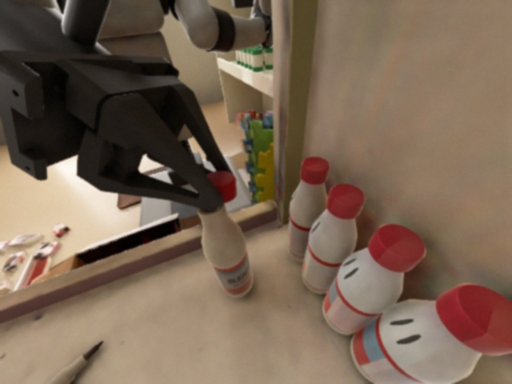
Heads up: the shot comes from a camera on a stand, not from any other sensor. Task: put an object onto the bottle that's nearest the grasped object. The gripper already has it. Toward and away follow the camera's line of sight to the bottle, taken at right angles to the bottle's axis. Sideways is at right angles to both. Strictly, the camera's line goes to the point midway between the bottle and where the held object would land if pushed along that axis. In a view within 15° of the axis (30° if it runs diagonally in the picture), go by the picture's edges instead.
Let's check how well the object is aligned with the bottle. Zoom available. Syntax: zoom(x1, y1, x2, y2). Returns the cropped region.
zoom(160, 140, 260, 240)
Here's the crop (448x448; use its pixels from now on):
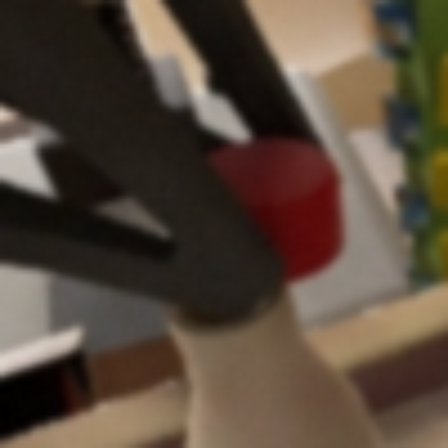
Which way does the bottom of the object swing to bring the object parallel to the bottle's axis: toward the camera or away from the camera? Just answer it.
Away
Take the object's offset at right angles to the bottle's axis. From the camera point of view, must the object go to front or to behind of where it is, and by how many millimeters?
To front, 3.8 mm
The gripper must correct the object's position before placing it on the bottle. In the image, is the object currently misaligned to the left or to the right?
To the right
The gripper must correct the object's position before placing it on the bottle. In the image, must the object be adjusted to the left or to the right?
To the left
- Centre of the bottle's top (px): (224, 287)
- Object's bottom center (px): (272, 242)
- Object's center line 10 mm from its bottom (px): (266, 192)
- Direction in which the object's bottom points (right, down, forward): [-0.01, 0.82, 0.57]
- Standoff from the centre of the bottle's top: 3.2 mm
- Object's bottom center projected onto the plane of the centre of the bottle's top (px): (276, 255)
